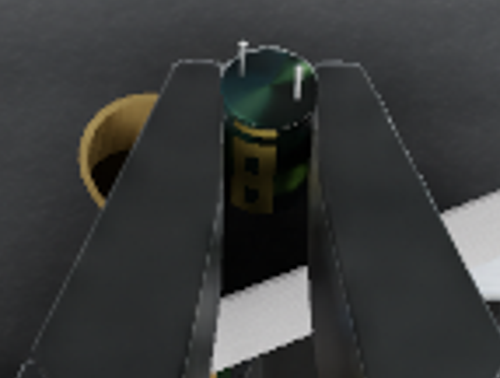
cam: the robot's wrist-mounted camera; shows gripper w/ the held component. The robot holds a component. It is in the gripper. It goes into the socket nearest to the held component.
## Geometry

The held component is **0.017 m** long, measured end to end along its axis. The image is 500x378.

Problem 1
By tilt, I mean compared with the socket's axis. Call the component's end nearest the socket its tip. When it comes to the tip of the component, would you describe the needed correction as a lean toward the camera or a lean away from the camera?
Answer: Away
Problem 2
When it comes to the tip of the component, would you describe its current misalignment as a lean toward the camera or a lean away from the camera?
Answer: Toward
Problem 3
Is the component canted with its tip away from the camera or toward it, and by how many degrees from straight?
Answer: Tip toward the camera, 8.3°
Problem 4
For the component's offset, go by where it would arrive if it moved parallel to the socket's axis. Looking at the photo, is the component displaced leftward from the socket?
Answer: No
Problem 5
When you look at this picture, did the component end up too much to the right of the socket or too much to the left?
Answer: right
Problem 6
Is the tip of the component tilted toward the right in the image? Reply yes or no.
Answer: yes
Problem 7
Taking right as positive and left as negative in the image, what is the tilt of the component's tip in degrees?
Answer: 10.3°
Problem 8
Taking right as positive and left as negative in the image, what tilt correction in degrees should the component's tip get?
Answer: -10.3°
